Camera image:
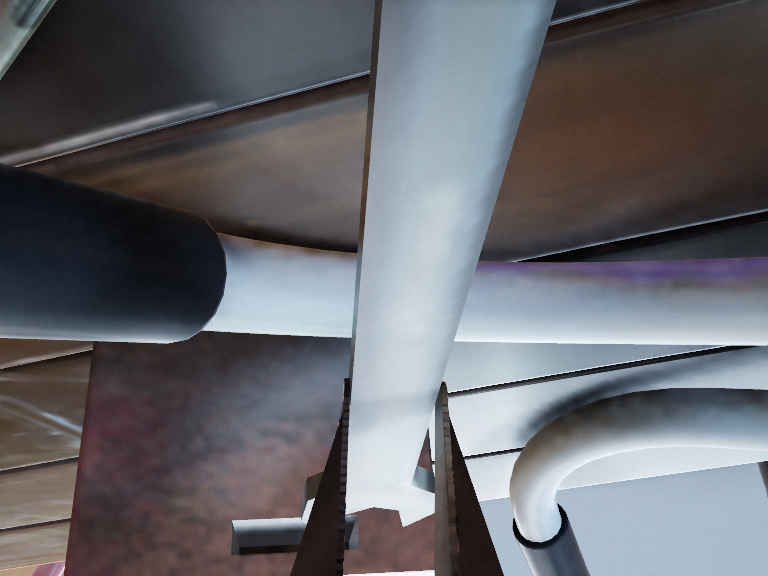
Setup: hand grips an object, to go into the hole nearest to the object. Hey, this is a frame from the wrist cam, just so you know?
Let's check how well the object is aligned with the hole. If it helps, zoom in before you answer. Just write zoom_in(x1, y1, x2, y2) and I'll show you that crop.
zoom_in(170, 126, 620, 576)
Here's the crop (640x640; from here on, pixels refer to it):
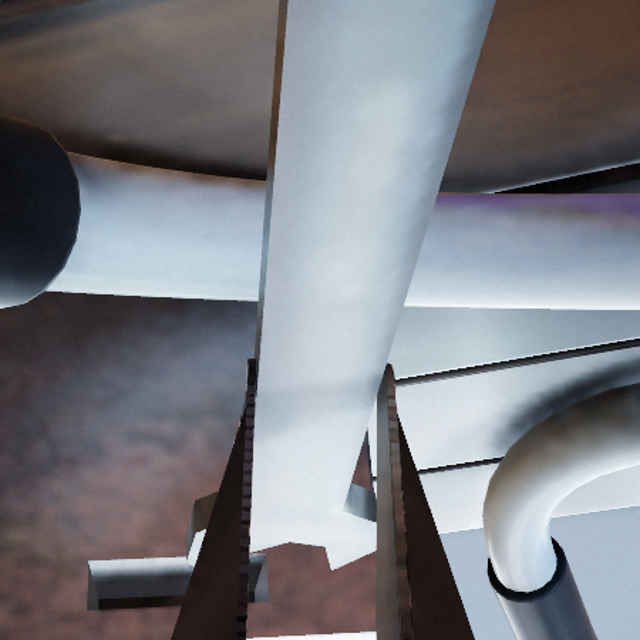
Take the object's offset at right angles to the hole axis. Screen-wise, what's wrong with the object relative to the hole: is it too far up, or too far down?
It's too far down on the screen.
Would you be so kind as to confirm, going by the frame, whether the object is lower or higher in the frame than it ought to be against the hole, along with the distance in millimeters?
Lower, 3.9 mm
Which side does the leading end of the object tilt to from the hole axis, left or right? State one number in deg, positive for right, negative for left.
1.3
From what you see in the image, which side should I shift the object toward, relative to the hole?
The left
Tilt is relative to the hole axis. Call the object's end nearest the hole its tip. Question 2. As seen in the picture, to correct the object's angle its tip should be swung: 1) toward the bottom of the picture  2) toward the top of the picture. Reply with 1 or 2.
2
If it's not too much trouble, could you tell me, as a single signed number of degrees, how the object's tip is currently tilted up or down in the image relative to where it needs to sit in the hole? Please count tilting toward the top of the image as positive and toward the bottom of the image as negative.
-3.2°
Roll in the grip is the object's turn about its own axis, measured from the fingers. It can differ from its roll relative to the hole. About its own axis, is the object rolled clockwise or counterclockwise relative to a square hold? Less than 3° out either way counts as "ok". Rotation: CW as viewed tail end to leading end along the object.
counterclockwise
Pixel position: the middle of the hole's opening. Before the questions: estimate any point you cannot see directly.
[178, 581]
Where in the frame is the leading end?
[280, 559]
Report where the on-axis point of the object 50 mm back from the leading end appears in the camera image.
[313, 407]
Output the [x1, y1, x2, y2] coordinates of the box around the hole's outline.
[87, 553, 268, 610]
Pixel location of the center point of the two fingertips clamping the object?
[318, 360]
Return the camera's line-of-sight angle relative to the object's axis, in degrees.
16.9°
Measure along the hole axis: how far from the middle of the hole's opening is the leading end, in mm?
Hard to tell when looking along the axis: about 29 to 49 mm. A side view would settle it.
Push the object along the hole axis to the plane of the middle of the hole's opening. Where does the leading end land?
[263, 608]
